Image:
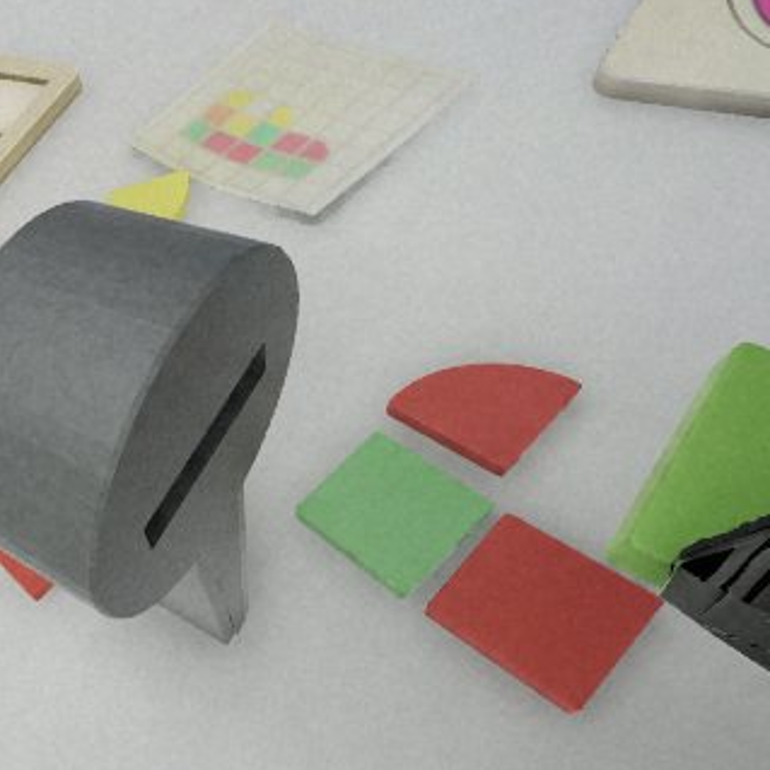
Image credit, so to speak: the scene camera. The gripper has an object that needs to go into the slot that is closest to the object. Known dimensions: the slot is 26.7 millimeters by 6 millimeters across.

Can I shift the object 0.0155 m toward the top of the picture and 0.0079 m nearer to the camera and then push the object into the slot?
Not yet. That move goes the wrong way. Tilt the object's rear end 8° toward the top of the picture and 3° nearer to the camera, pivoting on its leading end. Roll it 3° anticlockwise, as seen from its rear end. Move the object 0.0155 m toward the bottom of the picture and 0.0079 m nearer to the camera. Then guide it straight in.
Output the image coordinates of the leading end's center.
(672, 445)
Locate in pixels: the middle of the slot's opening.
(209, 444)
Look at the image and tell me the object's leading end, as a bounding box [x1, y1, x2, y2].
[598, 337, 743, 558]
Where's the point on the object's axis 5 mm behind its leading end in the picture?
(741, 475)
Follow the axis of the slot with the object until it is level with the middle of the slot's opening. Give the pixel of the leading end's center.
(281, 325)
